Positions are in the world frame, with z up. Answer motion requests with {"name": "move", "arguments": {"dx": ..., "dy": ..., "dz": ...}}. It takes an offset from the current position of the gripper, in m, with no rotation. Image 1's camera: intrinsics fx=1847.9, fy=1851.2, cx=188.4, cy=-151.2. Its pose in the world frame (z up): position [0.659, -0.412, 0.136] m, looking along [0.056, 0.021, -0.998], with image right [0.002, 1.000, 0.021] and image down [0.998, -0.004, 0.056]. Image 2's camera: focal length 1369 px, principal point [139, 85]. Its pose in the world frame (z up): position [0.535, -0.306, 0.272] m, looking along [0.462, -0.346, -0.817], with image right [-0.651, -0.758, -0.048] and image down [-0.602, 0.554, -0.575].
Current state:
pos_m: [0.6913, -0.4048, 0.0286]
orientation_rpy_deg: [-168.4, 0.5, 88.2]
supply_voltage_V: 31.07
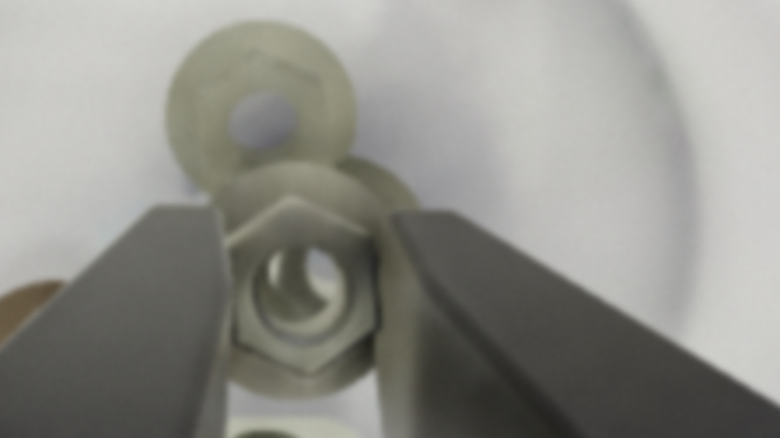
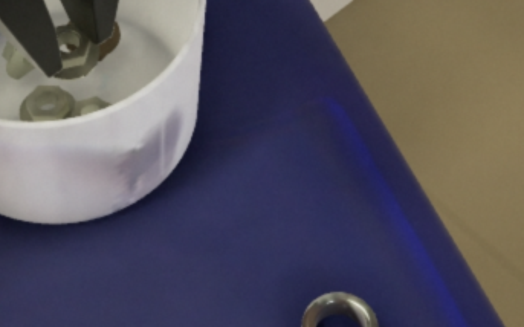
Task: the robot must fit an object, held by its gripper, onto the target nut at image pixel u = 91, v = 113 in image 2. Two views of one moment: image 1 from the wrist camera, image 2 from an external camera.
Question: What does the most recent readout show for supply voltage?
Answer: 31.07 V
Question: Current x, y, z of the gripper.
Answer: [0.6913, -0.4048, 0.0286]
